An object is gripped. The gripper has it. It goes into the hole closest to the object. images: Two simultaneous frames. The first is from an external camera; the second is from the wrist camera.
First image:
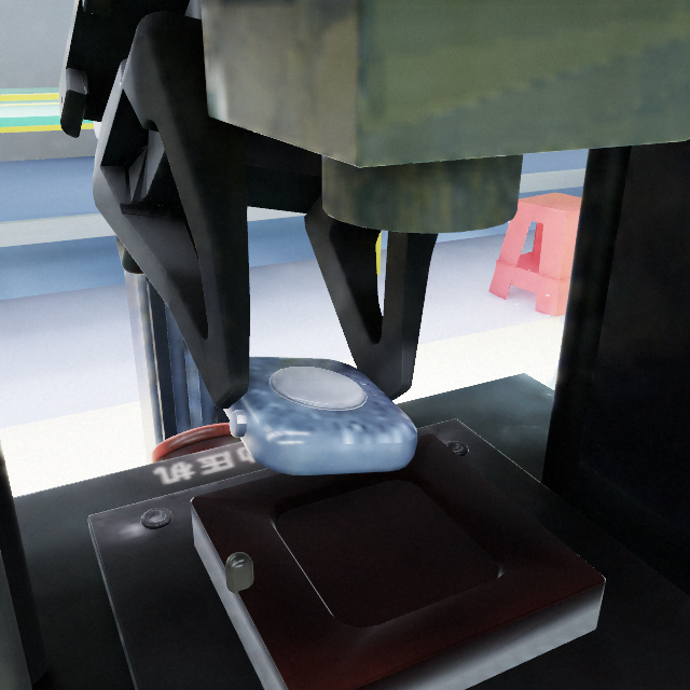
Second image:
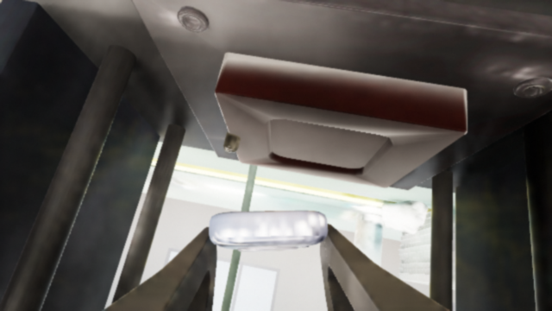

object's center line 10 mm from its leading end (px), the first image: [317, 389]

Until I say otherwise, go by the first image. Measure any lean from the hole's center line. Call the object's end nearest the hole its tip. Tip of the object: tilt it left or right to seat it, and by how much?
Right by 11°

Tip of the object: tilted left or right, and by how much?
Left by 11°

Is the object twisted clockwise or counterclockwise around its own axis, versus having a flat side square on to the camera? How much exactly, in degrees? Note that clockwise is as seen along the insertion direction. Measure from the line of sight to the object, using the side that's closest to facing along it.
27° counterclockwise
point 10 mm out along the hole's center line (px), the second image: [318, 174]
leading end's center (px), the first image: [309, 427]

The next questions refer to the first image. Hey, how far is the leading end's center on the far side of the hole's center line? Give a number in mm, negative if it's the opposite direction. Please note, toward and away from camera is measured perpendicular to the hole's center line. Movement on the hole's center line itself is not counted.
-2
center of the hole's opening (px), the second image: [321, 152]
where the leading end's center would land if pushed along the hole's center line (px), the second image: [282, 139]
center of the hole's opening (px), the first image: [382, 534]

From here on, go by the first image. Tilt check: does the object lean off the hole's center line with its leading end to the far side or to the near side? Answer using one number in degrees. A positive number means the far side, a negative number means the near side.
-5

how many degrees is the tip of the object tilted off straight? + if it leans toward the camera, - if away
+5°
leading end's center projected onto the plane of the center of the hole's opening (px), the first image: [311, 538]
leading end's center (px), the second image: [267, 218]
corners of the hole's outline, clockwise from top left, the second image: [264, 115], [401, 138], [362, 177], [267, 161]
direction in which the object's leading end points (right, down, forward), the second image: [-0.03, -0.95, 0.31]
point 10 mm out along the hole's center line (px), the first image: [384, 502]

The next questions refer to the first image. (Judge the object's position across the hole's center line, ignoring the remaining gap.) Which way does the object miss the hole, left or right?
left

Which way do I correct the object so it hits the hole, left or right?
right

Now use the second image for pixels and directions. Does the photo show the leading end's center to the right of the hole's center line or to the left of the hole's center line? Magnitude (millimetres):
17 mm left

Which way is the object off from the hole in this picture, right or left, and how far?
Left, 17 mm
